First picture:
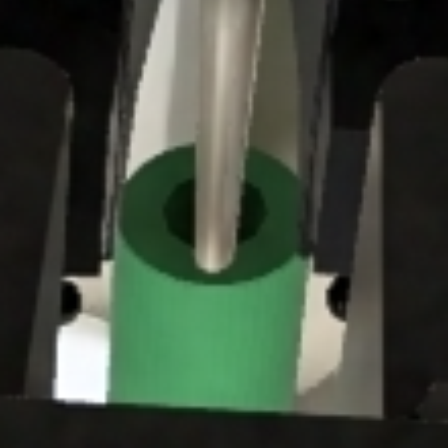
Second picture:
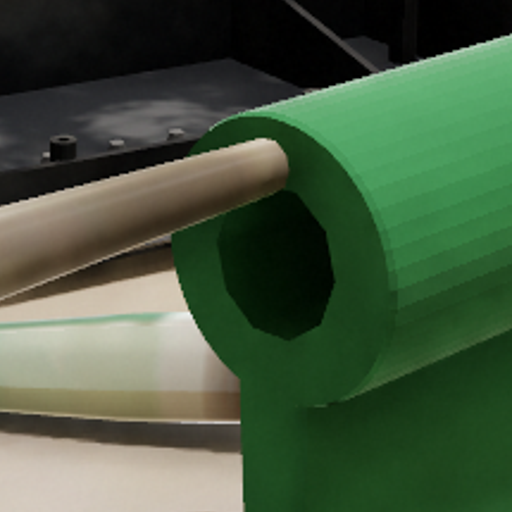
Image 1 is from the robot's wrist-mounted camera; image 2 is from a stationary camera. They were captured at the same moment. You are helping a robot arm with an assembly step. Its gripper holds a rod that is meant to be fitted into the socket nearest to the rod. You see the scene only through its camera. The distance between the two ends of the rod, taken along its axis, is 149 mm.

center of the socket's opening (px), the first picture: (215, 210)
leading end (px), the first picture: (213, 257)
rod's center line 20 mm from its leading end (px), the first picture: (223, 115)
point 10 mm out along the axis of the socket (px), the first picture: (220, 142)
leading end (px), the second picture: (268, 165)
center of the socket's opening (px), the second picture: (274, 261)
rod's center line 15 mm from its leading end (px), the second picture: (115, 215)
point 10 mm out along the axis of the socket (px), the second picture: (176, 297)
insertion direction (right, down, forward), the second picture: [0.74, -0.17, 0.65]
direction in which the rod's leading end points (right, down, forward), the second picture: [0.74, -0.17, 0.65]
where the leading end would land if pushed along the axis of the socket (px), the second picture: (273, 164)
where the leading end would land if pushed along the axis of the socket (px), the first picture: (213, 260)

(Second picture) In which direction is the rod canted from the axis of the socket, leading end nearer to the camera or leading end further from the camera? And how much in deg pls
0 deg

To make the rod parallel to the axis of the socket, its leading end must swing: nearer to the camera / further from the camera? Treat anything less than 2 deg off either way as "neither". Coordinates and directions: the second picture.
neither

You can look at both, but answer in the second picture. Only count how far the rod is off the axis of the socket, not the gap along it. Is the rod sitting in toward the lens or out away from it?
in

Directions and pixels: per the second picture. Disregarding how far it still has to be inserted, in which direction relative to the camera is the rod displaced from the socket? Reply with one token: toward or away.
toward

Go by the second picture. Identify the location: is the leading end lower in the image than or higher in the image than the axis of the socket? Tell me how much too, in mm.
7 mm higher

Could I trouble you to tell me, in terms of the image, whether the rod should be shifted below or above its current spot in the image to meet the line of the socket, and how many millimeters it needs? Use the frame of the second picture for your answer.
Below, 7 mm
